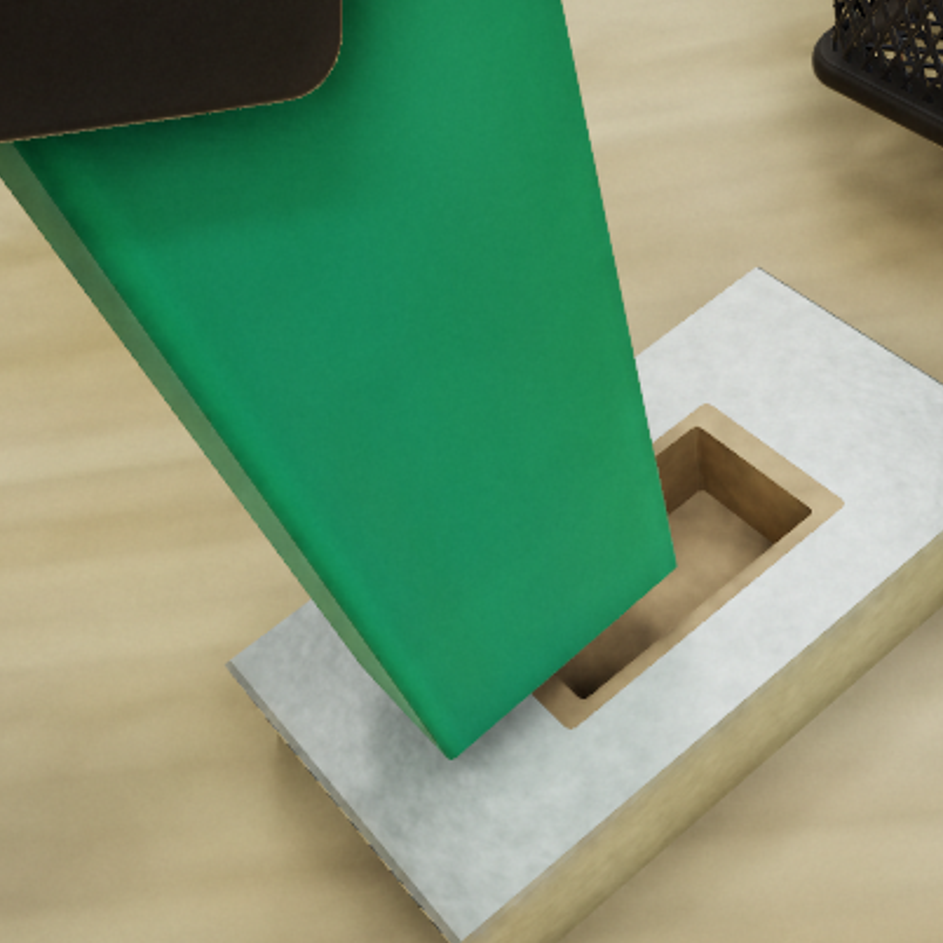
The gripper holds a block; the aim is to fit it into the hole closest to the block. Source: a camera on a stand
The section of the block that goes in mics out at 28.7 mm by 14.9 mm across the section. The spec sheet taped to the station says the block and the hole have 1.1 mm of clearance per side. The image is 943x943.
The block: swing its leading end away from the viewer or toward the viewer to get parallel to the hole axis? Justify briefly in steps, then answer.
Leading end at x=518, y=617
50 mm back along its center line: x=333, y=199
If it were straight, that would be at x=366, y=173
The difference has a component of 15.5 px toward the viewer
At about 10.5 px/mm, that's 15.5 / 10.5 = 1.5 mm
Its rear end leans asin(1.5 / 50) = 2° that way, so its leading end points away from the viewer
Final answer: Toward

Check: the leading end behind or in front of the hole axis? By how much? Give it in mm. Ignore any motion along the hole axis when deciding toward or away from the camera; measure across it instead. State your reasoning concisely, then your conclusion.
Leading end at x=518, y=617, hole at x=643, y=554
Gap along the axis ≈ 3.6 mm
Pushed straight in, it lands at x=525, y=636
Its miss has a component of 51.2 px toward the viewer
Scale that way ≈ 8.26 px/mm
Offset = 51.2 / 8.26 = 6.2 mm
Final answer: 6.2 mm in front

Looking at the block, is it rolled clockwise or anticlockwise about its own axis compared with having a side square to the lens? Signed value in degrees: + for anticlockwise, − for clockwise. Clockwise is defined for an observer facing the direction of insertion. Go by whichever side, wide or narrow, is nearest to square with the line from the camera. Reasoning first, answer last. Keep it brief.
Across its leading end, its midline runs from x=404, y=714 to x=628, y=524
Square to the camera, that would run from x=382, y=677 to x=655, y=556
So it's rolled about 19° anticlockwise
Final answer: 19

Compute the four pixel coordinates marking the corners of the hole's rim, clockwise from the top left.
x=474, y=596, x=697, y=423, x=814, y=511, x=582, y=702

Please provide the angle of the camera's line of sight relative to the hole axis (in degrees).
36

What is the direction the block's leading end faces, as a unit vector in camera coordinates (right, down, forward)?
[0.19, 0.46, 0.87]

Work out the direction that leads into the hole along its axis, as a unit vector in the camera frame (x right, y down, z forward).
[0.16, 0.50, 0.85]

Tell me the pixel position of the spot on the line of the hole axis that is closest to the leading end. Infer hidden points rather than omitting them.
x=640, y=533
